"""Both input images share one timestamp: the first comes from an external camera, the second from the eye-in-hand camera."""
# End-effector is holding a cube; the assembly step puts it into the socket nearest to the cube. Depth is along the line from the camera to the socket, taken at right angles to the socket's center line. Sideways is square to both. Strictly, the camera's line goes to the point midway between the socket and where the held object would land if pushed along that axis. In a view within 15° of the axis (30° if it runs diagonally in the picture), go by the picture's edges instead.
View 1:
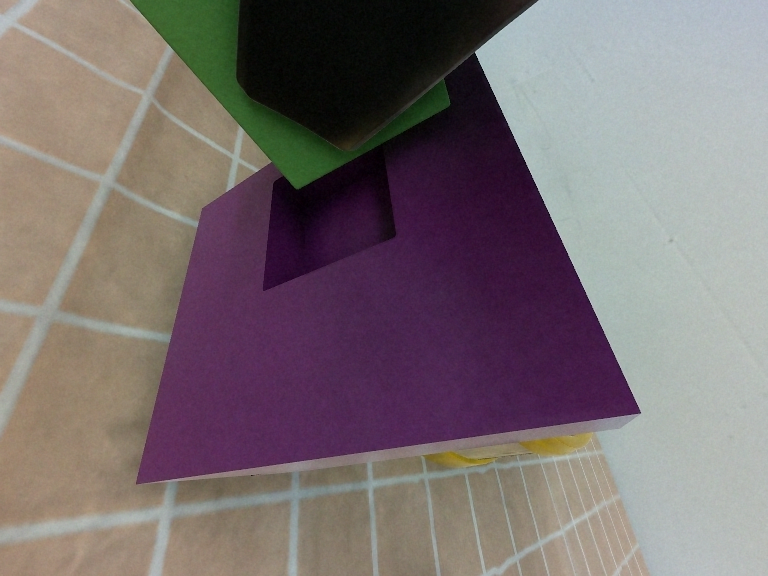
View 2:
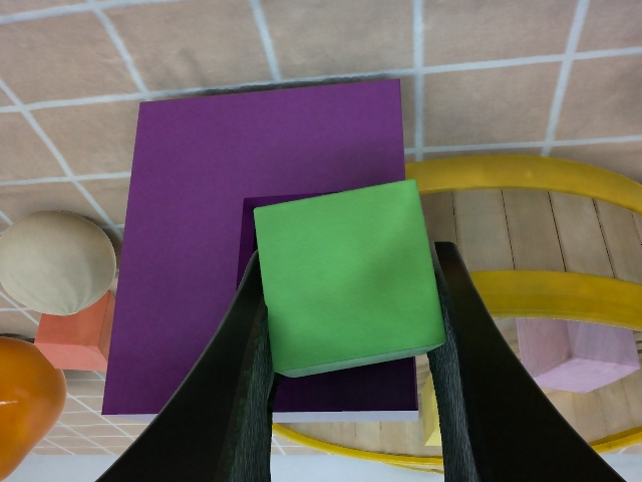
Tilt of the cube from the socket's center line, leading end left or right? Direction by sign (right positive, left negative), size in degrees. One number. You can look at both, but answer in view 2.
-2.1
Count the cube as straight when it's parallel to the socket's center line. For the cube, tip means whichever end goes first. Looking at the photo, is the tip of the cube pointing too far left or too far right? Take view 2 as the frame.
It's pointing too far left.
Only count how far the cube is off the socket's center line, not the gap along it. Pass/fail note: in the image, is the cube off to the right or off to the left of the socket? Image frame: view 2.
Off to the right
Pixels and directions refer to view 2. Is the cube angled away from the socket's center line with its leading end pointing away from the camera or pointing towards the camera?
Away
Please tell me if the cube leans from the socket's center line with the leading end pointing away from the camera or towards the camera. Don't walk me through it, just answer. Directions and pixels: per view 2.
Away
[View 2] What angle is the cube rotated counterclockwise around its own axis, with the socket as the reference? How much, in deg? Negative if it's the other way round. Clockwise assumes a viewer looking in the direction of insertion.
9.0
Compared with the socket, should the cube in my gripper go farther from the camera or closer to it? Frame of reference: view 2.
It should go farther from the camera.
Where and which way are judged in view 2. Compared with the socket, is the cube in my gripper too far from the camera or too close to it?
It's too close to the camera.
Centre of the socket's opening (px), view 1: (321, 203)
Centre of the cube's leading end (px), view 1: (356, 112)
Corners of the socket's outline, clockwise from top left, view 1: (273, 182), (378, 115), (396, 235), (261, 295)
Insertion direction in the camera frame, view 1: [0.51, 0.38, 0.77]
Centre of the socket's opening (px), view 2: (302, 252)
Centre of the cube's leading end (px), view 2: (351, 298)
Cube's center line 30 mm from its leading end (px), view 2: (349, 275)
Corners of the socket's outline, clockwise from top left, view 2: (240, 197), (368, 189), (372, 313), (234, 318)
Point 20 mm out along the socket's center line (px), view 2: (288, 225)
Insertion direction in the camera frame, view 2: [0.15, 0.35, 0.93]
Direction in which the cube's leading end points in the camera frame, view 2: [0.06, 0.25, 0.97]
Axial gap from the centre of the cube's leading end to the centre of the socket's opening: 6 mm
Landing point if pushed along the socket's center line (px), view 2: (353, 304)
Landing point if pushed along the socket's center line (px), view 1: (371, 133)
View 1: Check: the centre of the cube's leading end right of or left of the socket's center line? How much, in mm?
Right, 20 mm
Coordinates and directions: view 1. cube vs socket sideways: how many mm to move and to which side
20 mm, left
